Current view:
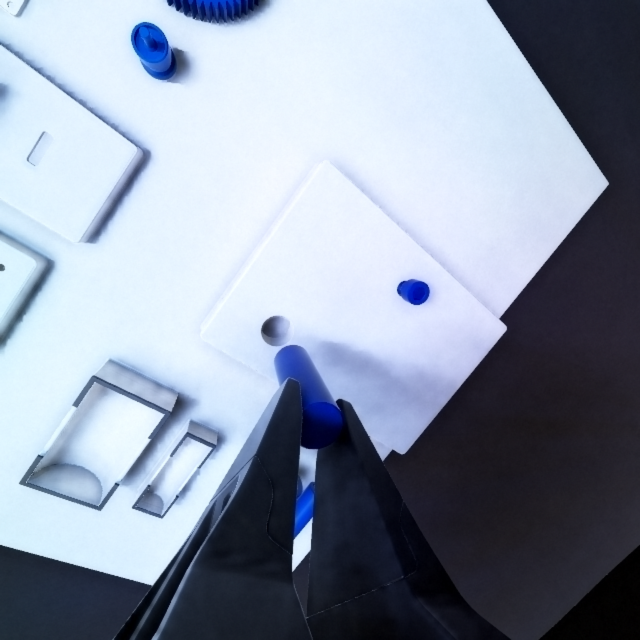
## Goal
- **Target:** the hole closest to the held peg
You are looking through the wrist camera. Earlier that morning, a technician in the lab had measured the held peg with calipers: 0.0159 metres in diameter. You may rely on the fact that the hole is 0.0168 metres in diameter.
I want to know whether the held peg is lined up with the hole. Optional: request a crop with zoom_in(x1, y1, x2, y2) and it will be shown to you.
zoom_in(230, 280, 420, 470)
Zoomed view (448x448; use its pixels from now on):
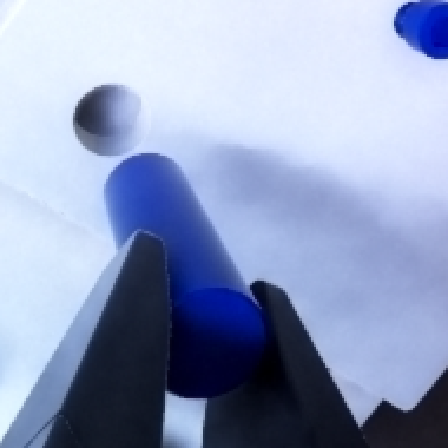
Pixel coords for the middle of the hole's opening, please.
(112, 120)
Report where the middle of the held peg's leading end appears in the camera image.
(146, 192)
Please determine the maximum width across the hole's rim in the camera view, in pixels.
77 px
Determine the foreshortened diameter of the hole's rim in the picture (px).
72 px
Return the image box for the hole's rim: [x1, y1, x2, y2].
[73, 84, 149, 156]
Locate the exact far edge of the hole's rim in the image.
(124, 154)
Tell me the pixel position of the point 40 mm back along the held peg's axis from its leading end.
(192, 308)
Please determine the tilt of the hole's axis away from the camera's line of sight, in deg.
19°
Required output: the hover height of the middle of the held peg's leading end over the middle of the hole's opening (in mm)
31 mm
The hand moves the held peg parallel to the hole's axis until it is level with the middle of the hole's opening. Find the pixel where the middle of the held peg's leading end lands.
(125, 136)
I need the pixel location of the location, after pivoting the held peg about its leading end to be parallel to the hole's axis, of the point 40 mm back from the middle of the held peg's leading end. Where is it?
(188, 310)
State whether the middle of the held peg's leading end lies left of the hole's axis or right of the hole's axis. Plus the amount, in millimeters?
right, 2 mm
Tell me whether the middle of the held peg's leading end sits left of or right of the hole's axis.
right
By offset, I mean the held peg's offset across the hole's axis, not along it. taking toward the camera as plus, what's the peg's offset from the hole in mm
-5 mm
